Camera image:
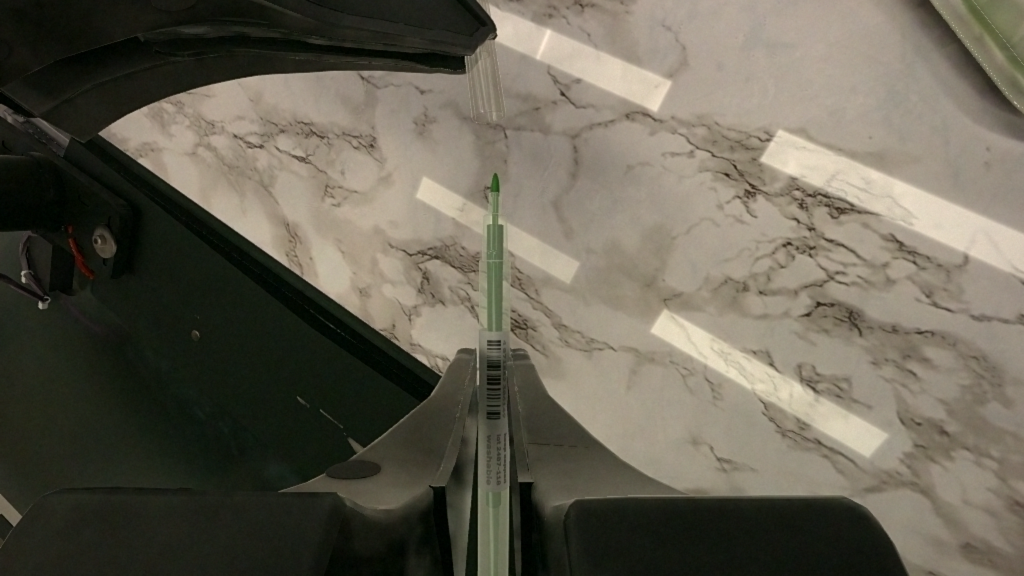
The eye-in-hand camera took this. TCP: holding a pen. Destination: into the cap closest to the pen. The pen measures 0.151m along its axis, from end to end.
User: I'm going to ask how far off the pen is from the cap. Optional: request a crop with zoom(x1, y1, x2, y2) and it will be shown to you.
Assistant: zoom(410, 80, 590, 260)
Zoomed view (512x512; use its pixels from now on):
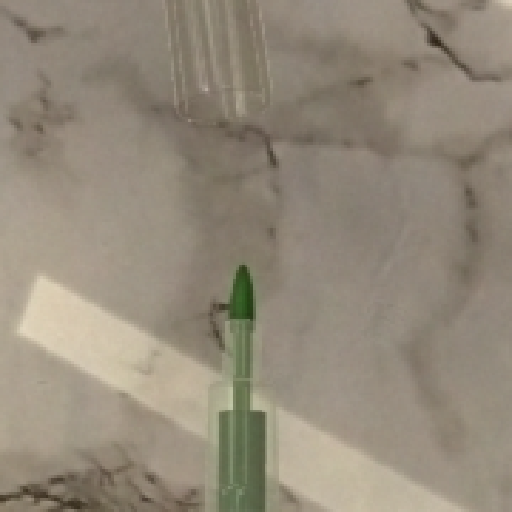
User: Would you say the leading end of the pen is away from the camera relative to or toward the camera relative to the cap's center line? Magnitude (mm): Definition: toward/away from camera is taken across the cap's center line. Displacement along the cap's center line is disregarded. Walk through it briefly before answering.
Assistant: Leading end at (243, 263), cap at (225, 106)
Gap along the axis ≈ 16.7 mm
Pushed straight in, it lands at (221, 108)
Its miss has a component of 1.1 px away from the camera
Scale that way ≈ 3.16 px/mm
Offset = 1.1 / 3.16 = 0.3 mm
Answer: away, 0.3 mm
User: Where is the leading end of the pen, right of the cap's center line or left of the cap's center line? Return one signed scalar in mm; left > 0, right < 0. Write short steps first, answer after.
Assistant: Leading end at (243, 263), cap at (225, 106)
Gap along the axis ≈ 16.7 mm
Pushed straight in, it lands at (221, 108)
Its miss has a component of 3.7 px left
Scale that way ≈ 9.33 px/mm
Offset = 3.7 / 9.33 = 0.4 mm
Answer: 0.4
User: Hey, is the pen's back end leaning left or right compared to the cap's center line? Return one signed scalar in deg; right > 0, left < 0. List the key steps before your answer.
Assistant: Leading end at (243, 263)
20 mm back along its center line: (242, 449)
If it were straight, that would be at (268, 447)
The difference has a component of 26.6 px left
At about 9.24 px/mm, that's 26.6 / 9.24 = 2.9 mm
Its back end leans asin(2.9 / 20) = 8° that way, so its leading end points right
Answer: -8
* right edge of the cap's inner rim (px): (264, 101)
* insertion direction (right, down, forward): [-0.14, -0.99, -0.03]
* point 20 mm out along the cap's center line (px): (250, 292)
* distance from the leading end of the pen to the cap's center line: 0.5 mm
